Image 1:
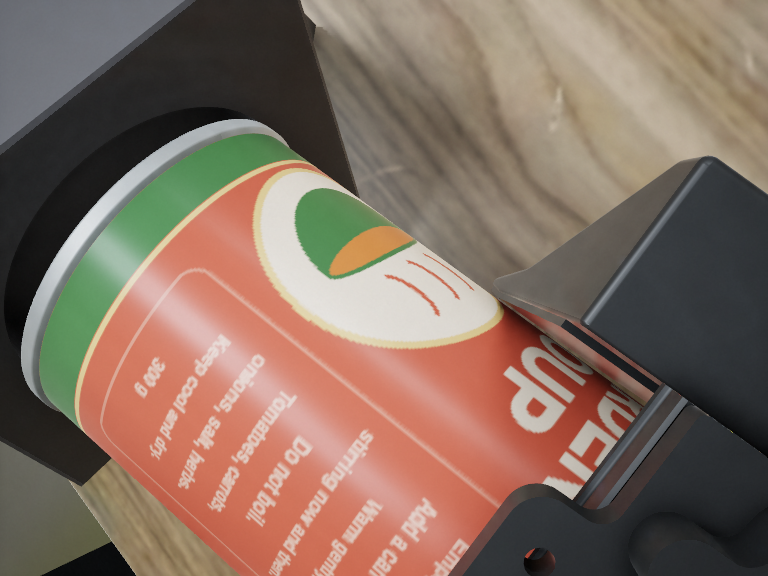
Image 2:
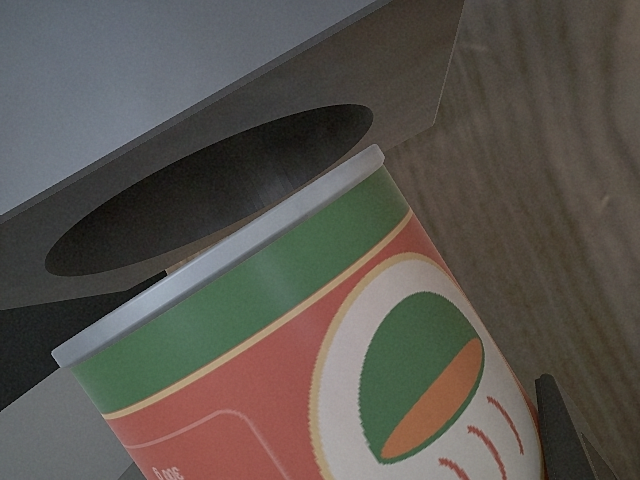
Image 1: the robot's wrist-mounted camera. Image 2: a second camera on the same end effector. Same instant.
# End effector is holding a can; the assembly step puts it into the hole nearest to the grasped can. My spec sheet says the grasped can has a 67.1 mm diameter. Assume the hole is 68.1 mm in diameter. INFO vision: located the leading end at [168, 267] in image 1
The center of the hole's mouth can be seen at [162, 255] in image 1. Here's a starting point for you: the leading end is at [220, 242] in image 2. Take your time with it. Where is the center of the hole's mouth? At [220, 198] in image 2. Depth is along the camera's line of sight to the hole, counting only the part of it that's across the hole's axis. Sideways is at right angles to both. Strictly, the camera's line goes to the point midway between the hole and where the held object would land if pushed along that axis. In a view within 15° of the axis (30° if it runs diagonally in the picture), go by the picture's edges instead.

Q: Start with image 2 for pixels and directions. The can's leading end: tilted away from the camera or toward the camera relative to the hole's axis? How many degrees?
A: toward, 8°

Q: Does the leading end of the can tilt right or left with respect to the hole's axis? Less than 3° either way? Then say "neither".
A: left

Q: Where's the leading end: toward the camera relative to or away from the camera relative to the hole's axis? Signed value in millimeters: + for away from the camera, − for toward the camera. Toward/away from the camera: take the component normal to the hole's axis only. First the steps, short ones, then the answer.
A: Image 2: leading end at [220, 242], hole at [220, 198]
Image 1: leading end at [168, 267], hole at [162, 255]
Let g be the gap along the axis, d the offset away from image 2's camera, and s the offset to the right in image 2
s ≈ -3.7 mm
In image 2 it looks 7.4 mm out along the axis: 0.98 g + 0.21 d = 7.4
In image 1 it looks 2.4 mm out along the axis: 0.79 g + 0.57 d + 0.22 s = 2.4
Solving: g = 9.0 mm, d = -6.9 mm
Final answer: -6.9

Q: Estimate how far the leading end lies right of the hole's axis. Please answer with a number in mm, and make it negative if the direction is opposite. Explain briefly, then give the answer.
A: Leading end at [220, 242], hole at [220, 198]
Gap along the axis ≈ 9.1 mm
Pushed straight in, it lands at [199, 199]
Its miss has a component of 19.6 px left
Scale that way ≈ 5.26 px/mm
Offset = 19.6 / 5.26 = 3.7 mm
Final answer: -3.7

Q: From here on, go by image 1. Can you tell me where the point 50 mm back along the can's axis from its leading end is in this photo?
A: [364, 427]

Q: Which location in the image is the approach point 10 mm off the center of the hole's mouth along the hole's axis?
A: [191, 282]

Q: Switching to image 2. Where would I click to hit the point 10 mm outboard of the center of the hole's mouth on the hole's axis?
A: [242, 242]

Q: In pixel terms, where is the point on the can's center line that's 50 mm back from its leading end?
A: [365, 460]

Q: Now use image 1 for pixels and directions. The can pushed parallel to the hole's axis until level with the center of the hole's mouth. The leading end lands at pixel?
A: [141, 242]

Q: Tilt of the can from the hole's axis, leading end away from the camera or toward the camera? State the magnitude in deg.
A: toward, 10°

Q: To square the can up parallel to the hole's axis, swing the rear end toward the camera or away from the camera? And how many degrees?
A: toward, 10°
